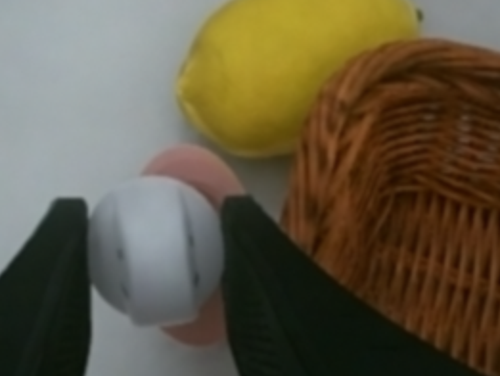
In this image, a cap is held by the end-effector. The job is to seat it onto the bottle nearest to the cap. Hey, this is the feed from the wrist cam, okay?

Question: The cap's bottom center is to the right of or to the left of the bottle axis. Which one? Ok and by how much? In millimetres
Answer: Left, 8.6 mm
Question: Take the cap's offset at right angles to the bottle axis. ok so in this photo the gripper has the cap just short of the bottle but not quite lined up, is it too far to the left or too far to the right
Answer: too far to the left
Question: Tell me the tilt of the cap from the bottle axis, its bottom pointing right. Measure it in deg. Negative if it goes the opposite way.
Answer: -5
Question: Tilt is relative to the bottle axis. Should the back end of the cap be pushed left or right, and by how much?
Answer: Left, 5°
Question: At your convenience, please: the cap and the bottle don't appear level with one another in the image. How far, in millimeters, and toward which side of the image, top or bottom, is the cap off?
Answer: Toward the bottom, 6.5 mm
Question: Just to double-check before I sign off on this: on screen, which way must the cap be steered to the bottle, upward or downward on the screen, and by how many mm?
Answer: Upward, 6.5 mm
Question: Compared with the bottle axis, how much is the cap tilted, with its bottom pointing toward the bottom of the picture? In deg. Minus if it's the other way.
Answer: -22
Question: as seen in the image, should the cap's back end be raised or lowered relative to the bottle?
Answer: it should be raised.
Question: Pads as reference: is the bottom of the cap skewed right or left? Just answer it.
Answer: Left
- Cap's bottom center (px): (152, 243)
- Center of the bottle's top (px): (192, 216)
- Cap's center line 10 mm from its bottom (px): (156, 258)
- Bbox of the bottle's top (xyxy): [149, 173, 237, 261]
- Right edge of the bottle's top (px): (237, 216)
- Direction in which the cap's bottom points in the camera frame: [0.01, -0.09, 1.00]
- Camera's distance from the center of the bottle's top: 13.8 cm
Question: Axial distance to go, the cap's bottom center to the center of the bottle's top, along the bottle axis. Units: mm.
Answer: Hard to tell when looking along the axis: about 4 to 18 mm. A side view would settle it.
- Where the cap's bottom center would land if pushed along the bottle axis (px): (154, 247)
